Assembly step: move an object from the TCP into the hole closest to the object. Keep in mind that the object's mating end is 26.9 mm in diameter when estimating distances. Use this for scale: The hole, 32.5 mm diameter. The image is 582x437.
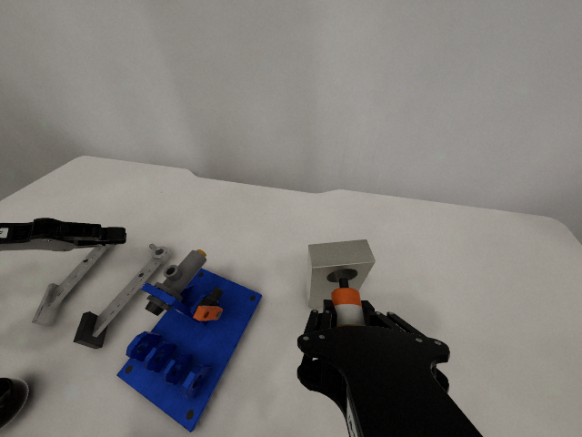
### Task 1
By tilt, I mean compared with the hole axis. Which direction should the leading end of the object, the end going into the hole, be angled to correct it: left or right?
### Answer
left
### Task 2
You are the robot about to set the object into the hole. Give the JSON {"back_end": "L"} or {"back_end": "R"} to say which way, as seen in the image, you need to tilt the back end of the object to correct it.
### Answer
{"back_end": "R"}
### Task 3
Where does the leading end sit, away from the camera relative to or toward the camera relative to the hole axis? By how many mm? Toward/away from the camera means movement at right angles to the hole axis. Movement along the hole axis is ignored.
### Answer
Unclear from this view: somewhere between 7 mm toward and 4 mm away. A closer look or another angle would help.
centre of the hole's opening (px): (342, 276)
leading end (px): (343, 279)
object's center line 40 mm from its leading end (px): (348, 322)
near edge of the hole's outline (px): (340, 269)
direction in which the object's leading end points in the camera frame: [0.05, -0.77, 0.64]
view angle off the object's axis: 68°
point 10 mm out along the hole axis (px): (344, 285)
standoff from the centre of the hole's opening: 5 mm
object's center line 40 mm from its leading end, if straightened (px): (354, 322)
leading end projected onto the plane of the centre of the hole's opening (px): (342, 274)
